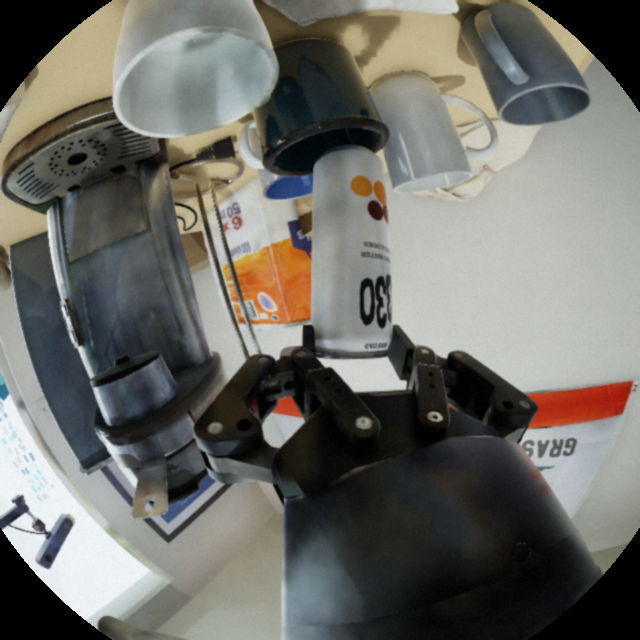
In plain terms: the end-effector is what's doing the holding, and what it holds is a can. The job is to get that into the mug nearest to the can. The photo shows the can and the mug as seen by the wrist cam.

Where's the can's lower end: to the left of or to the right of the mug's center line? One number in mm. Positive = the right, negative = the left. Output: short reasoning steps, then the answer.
Leading end at [348, 162], mug at [327, 153]
Gap along the axis ≈ 12.3 mm
Pushed straight in, it lands at [343, 148]
Its miss has a component of 17.3 px to the right
Scale that way ≈ 1.26 px/mm
Offset = 17.3 / 1.26 = 13.7 mm
Final answer: 13.7
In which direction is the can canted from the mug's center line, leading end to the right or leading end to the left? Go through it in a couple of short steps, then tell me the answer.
Leading end at [348, 162]
50 mm back along its center line: [351, 217]
If it were straight, that would be at [365, 221]
The difference has a component of 12.4 px to the left
At about 1.34 px/mm, that's 12.4 / 1.34 = 9.3 mm
Its tail end leans asin(9.3 / 50) = 11° that way, so its leading end points to the right
Final answer: Right
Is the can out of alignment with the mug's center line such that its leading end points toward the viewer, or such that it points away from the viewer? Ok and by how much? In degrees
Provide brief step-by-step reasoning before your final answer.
If it were straight, the can would be seen about 72° from end-on
It's seen about 53° from end-on
Its tail end leans 72 - 53 = 19° toward the viewer, so its leading end points away from the viewer
Final answer: 19° away
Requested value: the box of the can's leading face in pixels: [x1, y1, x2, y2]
[318, 144, 377, 177]
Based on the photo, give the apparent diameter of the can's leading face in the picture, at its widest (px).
59
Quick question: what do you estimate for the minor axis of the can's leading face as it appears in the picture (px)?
34
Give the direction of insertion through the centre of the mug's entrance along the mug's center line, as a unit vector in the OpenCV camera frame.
[-0.26, -0.94, -0.24]
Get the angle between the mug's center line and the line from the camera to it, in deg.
69
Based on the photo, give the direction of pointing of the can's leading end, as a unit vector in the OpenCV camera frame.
[-0.01, -1.00, 0.06]
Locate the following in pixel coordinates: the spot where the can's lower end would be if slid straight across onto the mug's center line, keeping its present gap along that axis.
[331, 166]
